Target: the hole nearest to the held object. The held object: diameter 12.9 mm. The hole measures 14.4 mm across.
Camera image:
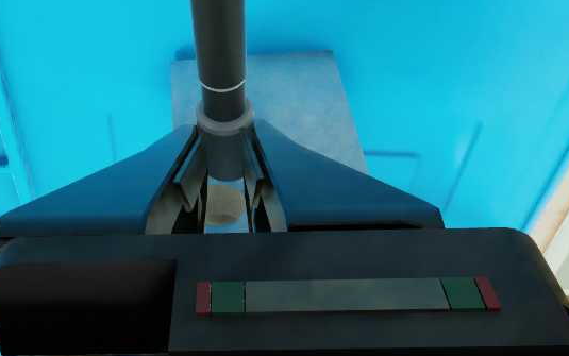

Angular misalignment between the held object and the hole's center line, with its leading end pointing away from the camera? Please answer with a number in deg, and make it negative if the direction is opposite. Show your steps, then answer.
If it were straight, the held object would be seen about 44° from end-on
It's seen about 39° from end-on
Its tail end leans 44 - 39 = 5° toward the camera, so its leading end points away from the camera
Answer: 5

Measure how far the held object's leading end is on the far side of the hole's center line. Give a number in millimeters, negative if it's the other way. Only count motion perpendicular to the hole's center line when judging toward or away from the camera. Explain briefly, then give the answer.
Leading end at [227, 162], hole at [218, 204]
Gap along the axis ≈ 18.2 mm
Pushed straight in, it lands at [229, 210]
Its miss has a component of 6.1 px toward the camera
Scale that way ≈ 2.89 px/mm
Offset = 6.1 / 2.89 = 2.1 mm
Answer: -2.1

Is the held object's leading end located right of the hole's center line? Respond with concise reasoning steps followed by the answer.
Leading end at [227, 162], hole at [218, 204]
Gap along the axis ≈ 18.2 mm
Pushed straight in, it lands at [229, 210]
Its miss has a component of 10.6 px right
Scale that way ≈ 3.77 px/mm
Offset = 10.6 / 3.77 = 2.8 mm
Answer: Yes
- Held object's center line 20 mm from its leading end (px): [224, 106]
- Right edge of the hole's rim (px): [245, 203]
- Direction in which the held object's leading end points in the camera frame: [0.05, 0.60, 0.80]
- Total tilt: 5°
